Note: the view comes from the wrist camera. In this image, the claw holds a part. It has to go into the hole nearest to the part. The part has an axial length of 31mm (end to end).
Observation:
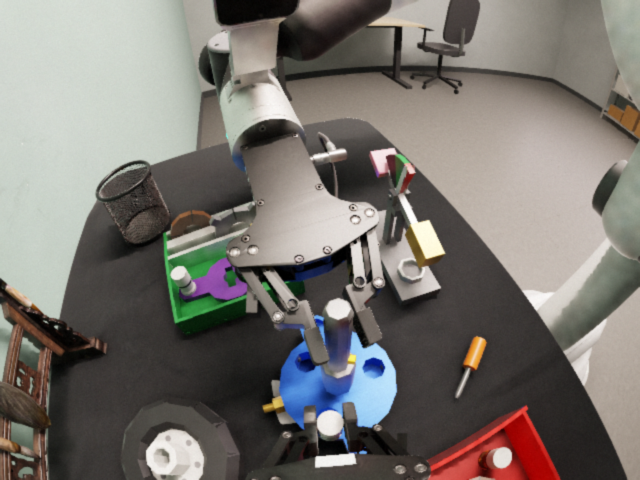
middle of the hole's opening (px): (328, 418)
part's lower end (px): (330, 430)
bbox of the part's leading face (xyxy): [318, 419, 342, 441]
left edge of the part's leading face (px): (318, 430)
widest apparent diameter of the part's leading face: 24 px
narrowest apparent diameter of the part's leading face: 22 px
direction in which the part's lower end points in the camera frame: [0.04, 0.72, 0.70]

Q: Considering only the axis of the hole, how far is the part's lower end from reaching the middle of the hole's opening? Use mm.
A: Unclear from nearly end-on: about 4 to 30 mm. A look from the side would settle it.
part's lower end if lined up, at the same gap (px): (327, 416)
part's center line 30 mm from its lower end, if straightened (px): (329, 425)
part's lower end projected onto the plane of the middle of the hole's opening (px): (330, 431)

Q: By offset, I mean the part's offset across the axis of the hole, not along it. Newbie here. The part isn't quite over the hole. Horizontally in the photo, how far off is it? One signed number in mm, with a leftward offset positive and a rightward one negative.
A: -2.0 mm

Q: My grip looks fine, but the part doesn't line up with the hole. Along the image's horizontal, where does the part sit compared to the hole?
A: To the right of it.

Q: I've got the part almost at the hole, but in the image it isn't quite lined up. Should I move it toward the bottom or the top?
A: top

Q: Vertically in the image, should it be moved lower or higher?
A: Higher
